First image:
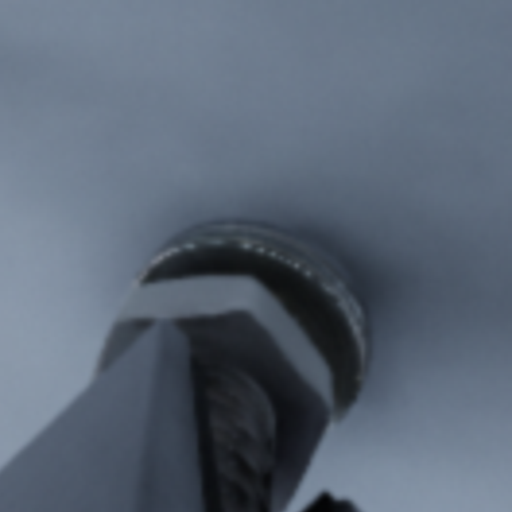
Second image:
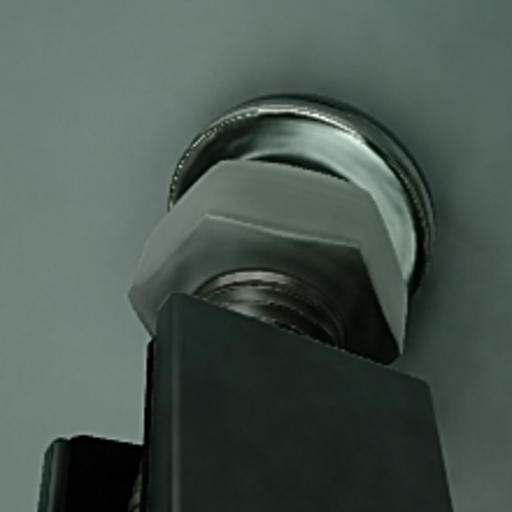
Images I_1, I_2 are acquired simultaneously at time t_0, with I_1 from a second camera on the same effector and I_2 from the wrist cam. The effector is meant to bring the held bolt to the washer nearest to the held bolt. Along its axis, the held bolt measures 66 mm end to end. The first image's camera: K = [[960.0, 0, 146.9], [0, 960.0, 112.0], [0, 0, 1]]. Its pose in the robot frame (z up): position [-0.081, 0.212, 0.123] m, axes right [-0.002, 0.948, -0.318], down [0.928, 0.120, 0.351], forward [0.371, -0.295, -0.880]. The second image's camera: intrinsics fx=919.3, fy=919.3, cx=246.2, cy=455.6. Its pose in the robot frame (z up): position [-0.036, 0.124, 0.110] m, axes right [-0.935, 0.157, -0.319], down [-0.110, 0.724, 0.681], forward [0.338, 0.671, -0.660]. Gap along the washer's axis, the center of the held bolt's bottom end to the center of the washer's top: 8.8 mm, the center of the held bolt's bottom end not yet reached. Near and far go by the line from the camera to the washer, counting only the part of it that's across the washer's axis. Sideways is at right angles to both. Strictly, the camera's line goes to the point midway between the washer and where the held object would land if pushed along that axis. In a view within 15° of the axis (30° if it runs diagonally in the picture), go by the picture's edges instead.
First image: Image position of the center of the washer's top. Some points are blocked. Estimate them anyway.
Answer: [237, 349]

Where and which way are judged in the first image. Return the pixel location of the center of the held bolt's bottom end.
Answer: [208, 375]

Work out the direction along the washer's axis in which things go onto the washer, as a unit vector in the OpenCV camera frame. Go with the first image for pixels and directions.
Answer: [0.32, -0.35, 0.88]

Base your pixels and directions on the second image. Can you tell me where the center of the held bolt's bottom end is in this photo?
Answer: [278, 262]

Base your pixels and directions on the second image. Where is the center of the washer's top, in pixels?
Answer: [291, 240]

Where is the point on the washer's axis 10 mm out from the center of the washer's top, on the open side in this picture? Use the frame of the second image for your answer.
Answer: [269, 281]

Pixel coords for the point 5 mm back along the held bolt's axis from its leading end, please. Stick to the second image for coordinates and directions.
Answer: [272, 289]

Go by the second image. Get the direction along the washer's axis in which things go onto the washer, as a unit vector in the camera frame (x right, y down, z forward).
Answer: [0.32, -0.68, 0.66]

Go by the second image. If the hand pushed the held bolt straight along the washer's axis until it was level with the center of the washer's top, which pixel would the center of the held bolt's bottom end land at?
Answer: [298, 226]

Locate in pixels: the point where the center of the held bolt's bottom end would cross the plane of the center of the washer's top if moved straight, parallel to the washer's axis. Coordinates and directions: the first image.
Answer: [224, 340]

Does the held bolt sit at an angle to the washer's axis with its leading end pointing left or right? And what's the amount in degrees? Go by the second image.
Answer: Left, 11°

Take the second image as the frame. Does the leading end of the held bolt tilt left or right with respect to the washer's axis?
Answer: Left

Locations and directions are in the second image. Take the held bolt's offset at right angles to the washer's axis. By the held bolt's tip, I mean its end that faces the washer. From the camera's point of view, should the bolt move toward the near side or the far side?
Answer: Toward the far side.

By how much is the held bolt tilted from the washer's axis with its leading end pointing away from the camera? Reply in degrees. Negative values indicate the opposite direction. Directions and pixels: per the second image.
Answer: -4

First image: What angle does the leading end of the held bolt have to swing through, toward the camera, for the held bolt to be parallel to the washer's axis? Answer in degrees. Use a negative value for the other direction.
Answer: 10

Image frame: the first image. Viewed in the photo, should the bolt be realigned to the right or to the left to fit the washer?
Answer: Right

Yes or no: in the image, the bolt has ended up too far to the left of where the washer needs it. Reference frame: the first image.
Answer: Yes
